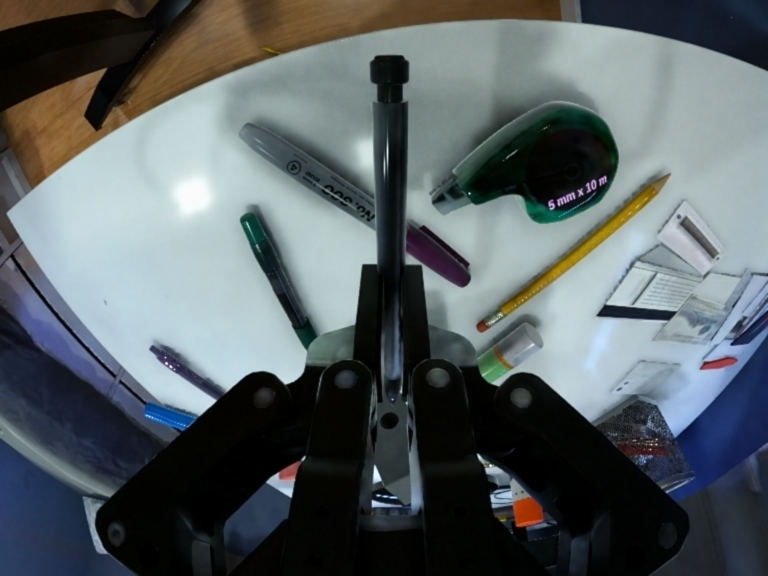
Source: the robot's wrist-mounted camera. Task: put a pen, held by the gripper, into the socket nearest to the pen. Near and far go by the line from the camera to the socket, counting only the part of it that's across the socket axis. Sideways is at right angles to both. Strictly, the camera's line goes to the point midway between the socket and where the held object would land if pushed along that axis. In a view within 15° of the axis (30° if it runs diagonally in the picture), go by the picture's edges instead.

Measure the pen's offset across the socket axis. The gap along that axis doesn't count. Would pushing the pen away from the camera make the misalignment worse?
Yes

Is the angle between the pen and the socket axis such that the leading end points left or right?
left

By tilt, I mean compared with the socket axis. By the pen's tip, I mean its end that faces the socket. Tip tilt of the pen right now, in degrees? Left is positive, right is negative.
+12.9°

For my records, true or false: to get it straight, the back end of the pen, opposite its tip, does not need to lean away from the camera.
False

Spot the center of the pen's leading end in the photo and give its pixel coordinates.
(392, 404)

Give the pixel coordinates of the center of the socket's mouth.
(389, 420)

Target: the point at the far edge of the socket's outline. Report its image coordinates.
(385, 413)

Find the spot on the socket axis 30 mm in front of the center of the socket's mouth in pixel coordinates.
(371, 392)

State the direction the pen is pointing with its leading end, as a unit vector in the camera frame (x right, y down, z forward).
[0.02, 0.75, 0.67]

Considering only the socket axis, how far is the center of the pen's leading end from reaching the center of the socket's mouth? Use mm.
11 mm

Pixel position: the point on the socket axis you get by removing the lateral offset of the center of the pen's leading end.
(383, 411)

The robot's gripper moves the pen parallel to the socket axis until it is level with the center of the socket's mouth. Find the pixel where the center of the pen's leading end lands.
(397, 413)
